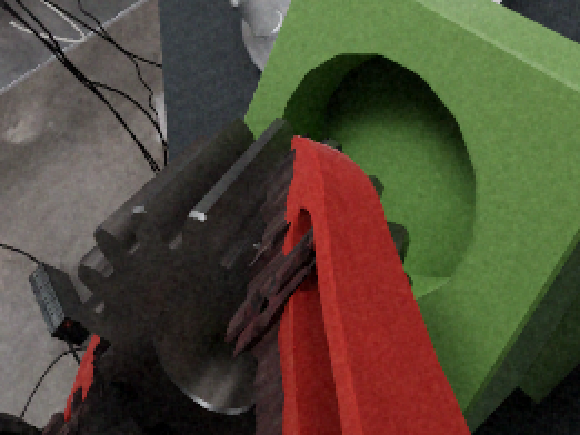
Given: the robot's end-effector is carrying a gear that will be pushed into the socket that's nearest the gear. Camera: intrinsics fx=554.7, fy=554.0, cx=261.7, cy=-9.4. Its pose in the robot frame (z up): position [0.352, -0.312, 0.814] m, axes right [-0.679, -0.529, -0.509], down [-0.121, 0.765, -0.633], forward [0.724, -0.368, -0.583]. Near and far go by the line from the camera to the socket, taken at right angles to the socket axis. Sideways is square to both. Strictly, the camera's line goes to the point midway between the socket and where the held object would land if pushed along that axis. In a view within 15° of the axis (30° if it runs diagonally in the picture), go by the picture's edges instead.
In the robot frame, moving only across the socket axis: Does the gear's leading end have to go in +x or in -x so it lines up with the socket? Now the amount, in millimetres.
+x, 2.7 mm
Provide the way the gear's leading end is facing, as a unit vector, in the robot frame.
[0.37, -0.73, -0.57]
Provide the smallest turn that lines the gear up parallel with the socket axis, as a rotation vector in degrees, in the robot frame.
[15, 18, -13]
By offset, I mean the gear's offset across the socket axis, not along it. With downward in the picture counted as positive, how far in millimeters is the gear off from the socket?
+6.2 mm
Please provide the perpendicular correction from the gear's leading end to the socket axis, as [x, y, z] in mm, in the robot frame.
[2.7, -4.5, 3.3]
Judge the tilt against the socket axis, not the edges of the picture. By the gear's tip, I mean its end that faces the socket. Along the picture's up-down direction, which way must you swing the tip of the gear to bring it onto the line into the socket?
Downward
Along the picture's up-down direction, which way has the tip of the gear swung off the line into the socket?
Upward
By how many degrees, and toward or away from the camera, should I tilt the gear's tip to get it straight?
11 degrees, toward the camera.
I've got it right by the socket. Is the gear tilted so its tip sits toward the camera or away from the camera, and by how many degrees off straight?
Tip away from the camera, 11°
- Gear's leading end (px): (283, 233)
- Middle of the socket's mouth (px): (361, 171)
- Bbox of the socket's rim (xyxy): [276, 53, 475, 301]
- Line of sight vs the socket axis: 38°
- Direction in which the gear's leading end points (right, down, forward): [0.43, -0.24, 0.87]
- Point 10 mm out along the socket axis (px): (329, 180)
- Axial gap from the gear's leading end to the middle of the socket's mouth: 23.9 mm
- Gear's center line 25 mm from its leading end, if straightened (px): (154, 276)
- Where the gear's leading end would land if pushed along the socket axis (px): (368, 204)
